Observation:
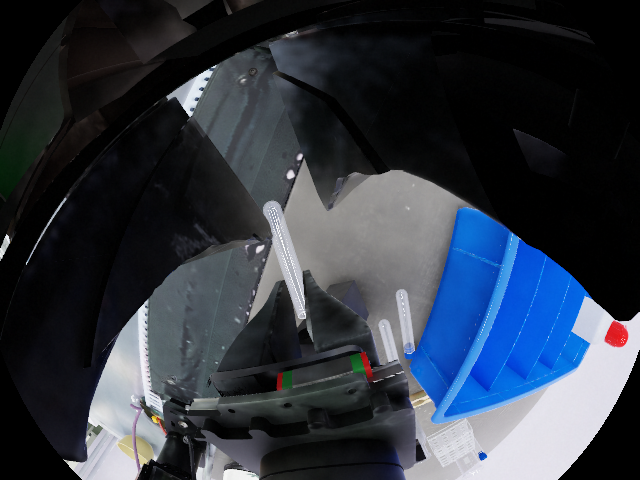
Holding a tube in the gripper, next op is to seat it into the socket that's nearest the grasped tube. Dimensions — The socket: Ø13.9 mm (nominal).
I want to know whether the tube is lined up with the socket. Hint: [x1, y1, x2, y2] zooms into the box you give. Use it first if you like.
[240, 240, 370, 370]
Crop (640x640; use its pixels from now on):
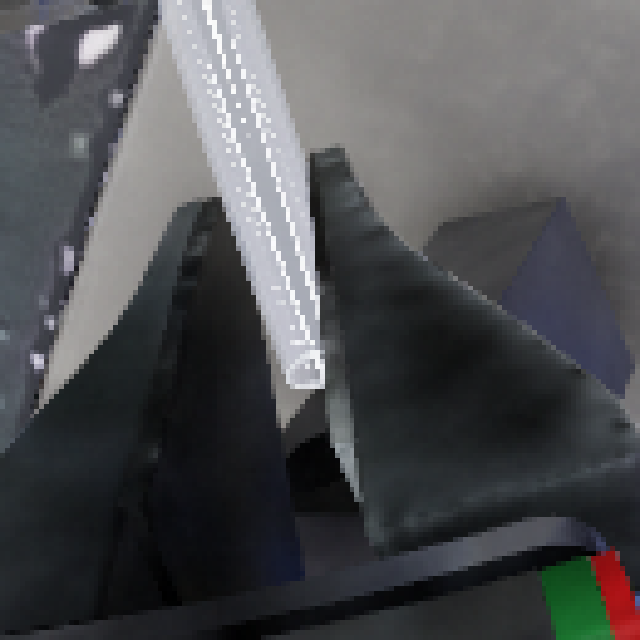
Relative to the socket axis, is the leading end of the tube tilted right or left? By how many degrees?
left, 8 degrees
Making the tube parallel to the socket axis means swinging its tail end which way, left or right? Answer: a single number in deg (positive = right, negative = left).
-8
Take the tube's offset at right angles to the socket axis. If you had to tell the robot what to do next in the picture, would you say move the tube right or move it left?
I'd say move it left.
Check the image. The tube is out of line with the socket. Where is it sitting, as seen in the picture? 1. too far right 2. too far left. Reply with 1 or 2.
1
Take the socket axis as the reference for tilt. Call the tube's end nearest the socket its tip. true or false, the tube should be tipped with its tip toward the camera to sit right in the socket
false
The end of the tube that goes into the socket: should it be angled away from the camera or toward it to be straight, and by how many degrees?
Away from the camera, 3°
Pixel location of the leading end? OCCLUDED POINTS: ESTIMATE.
(328, 366)
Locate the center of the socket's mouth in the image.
(324, 458)
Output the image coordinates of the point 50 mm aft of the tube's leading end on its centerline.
(207, 8)
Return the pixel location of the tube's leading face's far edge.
(319, 352)
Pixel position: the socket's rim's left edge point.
(278, 481)
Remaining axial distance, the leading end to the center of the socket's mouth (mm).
11.0 mm
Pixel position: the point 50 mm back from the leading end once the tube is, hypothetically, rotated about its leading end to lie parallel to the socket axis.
(157, 31)
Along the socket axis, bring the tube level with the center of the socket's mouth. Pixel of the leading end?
(363, 429)
